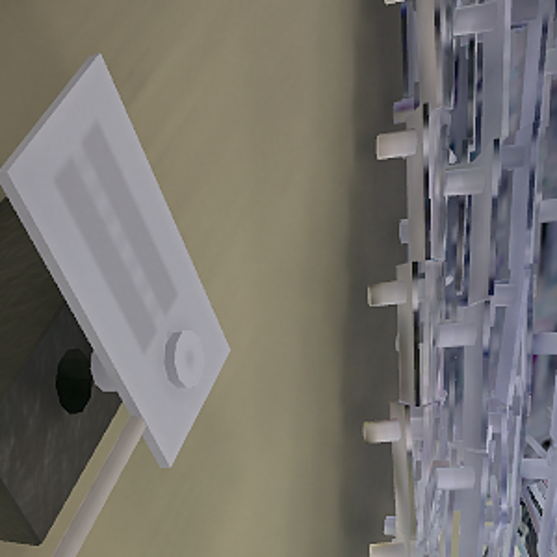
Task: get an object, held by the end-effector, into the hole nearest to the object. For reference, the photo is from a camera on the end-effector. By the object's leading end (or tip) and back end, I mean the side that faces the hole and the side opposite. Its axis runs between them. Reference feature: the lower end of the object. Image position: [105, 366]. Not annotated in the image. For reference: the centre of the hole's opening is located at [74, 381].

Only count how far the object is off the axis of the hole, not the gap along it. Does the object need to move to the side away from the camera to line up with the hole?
No
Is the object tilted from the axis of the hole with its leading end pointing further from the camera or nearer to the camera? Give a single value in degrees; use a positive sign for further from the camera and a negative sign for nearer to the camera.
3
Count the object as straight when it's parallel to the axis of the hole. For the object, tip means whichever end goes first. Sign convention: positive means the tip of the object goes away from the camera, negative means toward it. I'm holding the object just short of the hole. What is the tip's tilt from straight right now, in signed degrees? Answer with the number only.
3
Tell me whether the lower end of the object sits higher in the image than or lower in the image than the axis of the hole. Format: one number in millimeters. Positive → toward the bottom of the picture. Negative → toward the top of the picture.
-1.8
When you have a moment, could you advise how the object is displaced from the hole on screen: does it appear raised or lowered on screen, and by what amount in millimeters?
Raised, 1.8 mm
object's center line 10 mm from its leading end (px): [175, 360]
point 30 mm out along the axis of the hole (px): [313, 383]
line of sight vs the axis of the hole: 56°
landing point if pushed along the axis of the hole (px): [84, 366]
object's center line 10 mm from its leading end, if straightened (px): [178, 366]
